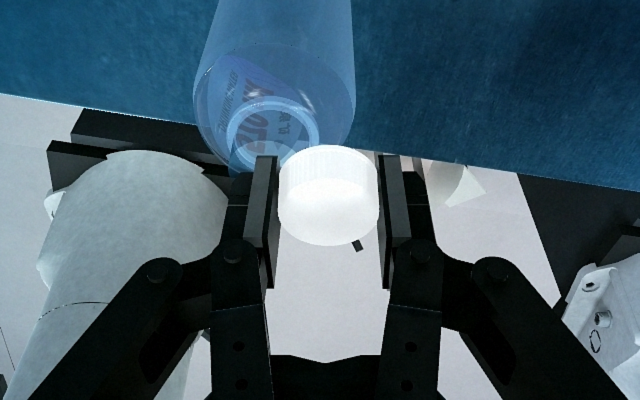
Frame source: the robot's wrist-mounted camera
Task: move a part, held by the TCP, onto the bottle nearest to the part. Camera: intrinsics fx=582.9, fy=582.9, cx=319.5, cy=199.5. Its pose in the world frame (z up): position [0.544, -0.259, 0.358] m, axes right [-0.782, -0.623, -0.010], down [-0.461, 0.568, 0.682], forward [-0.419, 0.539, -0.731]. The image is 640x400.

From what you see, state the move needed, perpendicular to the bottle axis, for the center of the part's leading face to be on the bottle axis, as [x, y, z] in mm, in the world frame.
[16.4, 9.7, 0.0]

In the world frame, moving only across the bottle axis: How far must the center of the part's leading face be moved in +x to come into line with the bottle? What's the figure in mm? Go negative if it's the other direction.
16

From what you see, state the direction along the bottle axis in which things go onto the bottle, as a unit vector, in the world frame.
[0.00, 0.00, -1.00]

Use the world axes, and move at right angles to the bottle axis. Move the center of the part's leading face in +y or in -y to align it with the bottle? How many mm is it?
+y, 10 mm

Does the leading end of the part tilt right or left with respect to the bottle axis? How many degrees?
left, 1 deg

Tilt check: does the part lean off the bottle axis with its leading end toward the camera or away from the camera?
toward

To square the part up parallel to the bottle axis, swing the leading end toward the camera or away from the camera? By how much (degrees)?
away, 5 deg

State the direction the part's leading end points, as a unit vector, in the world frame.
[0.06, -0.07, -1.00]

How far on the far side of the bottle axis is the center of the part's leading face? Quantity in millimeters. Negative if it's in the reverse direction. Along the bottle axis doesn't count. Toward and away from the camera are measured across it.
1

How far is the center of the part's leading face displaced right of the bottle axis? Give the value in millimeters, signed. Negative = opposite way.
19

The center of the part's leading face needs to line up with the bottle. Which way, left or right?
left

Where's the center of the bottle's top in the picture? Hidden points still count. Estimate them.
(272, 141)

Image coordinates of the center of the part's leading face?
(328, 181)

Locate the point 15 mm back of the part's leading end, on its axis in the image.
(328, 216)

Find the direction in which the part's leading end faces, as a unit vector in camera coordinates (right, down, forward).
[0.01, -0.75, 0.67]

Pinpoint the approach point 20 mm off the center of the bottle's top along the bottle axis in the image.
(268, 179)

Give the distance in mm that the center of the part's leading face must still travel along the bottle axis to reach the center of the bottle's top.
17 mm

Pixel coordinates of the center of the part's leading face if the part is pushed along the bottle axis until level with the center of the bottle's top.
(328, 147)

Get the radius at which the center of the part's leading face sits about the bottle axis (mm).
19 mm
